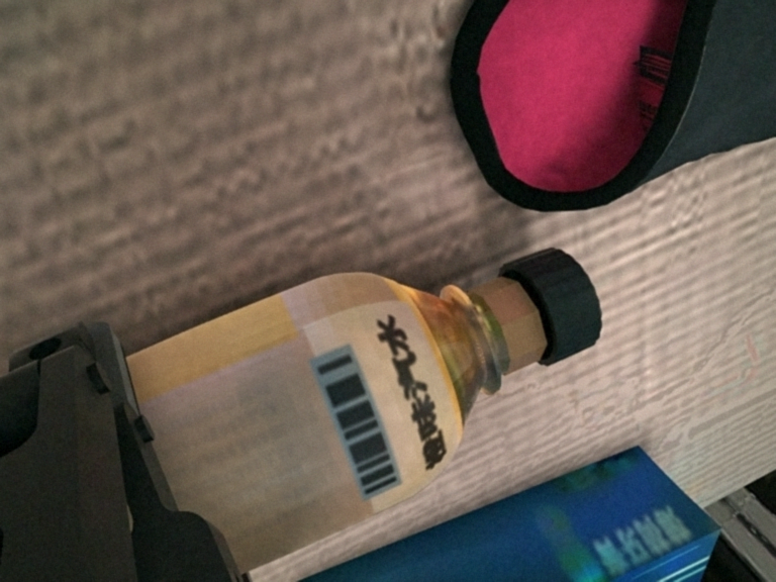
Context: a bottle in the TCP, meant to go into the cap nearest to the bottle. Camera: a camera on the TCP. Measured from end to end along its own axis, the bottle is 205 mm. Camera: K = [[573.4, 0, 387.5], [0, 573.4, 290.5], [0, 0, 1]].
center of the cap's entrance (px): (525, 314)
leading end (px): (520, 317)
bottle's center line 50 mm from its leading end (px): (361, 385)
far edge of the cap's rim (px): (509, 321)
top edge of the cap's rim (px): (505, 270)
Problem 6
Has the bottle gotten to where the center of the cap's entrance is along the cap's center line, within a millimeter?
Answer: yes
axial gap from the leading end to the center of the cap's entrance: 1 mm
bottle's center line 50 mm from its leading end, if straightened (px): (359, 382)
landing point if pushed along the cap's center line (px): (522, 316)
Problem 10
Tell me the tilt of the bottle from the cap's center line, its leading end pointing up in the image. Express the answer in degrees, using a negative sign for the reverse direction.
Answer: 1
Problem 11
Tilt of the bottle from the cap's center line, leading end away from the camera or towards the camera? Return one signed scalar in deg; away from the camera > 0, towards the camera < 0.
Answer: 1
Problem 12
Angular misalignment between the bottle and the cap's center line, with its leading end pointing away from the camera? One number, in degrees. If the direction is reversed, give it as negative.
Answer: 1
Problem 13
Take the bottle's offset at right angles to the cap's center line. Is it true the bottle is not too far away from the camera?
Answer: No
